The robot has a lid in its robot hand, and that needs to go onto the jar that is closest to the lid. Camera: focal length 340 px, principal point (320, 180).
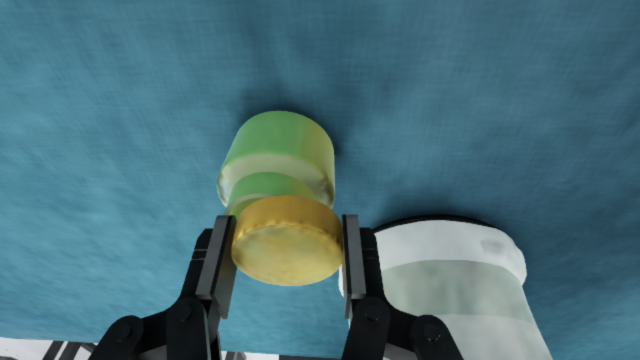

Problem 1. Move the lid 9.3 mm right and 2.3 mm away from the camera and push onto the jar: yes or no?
No. That move goes the wrong way. Swing the lid's back end 3 degrees left, pivoting on its leading end. Move the lid 9.3 mm left and 2.3 mm away from the camera. Then slide it straight on.
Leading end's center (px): (289, 230)
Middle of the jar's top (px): (269, 224)
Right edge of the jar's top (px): (315, 232)
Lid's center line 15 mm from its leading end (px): (287, 259)
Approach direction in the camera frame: [0.06, -0.71, 0.71]
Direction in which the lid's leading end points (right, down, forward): [0.00, -0.70, 0.71]
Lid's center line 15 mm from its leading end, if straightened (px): (285, 259)
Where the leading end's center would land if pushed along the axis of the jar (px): (290, 224)
